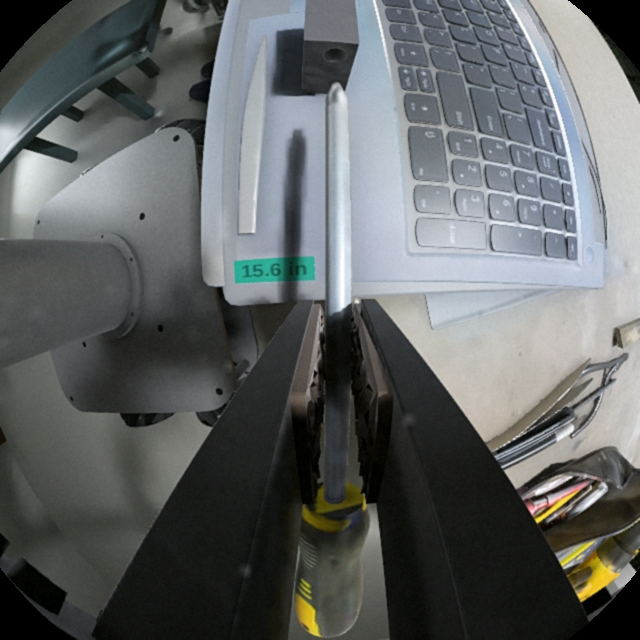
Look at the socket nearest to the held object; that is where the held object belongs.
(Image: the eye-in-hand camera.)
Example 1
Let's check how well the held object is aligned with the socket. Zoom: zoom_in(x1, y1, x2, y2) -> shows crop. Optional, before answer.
zoom_in(250, 0, 420, 170)
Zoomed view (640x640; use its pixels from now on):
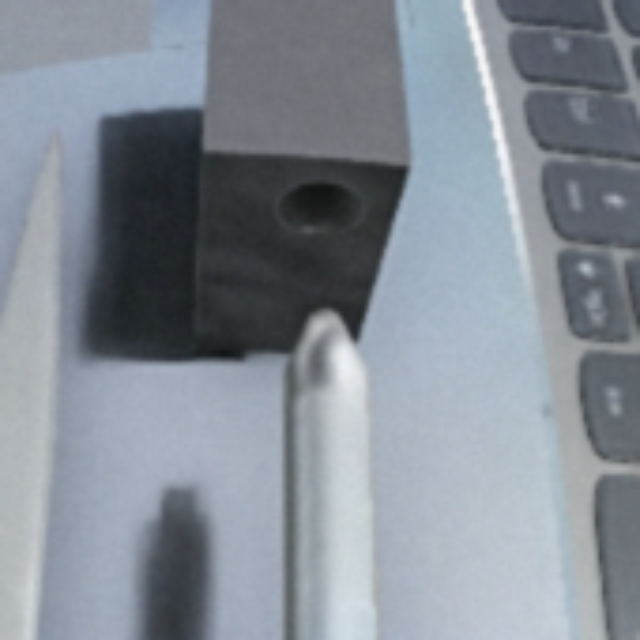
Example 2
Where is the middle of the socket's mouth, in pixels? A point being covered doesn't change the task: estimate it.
x=320, y=208
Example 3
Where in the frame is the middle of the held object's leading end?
x=324, y=312
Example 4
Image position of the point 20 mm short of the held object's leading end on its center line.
x=328, y=468
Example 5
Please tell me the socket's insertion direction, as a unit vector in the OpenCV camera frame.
[0.00, -0.98, -0.18]
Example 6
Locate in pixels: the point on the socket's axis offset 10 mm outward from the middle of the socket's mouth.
x=322, y=271
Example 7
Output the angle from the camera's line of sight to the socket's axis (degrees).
46
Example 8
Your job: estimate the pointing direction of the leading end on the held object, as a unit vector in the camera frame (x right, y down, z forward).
[0.00, -1.00, -0.09]
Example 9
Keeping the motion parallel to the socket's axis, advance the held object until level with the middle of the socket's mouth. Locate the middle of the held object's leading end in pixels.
x=320, y=181
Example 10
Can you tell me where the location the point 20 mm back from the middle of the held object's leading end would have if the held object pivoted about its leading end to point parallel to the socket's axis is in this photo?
x=327, y=478
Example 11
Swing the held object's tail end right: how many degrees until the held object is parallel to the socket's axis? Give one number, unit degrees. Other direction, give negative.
0
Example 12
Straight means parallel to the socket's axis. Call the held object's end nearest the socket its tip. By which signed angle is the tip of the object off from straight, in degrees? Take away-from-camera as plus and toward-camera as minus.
+5°
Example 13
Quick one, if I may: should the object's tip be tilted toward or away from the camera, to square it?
Toward
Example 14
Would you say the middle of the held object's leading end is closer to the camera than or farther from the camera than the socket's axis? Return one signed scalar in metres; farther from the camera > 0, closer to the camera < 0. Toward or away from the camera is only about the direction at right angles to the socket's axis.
-0.0046
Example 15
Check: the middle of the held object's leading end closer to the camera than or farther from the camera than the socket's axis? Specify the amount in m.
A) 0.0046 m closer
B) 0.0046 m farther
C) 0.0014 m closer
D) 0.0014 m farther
A
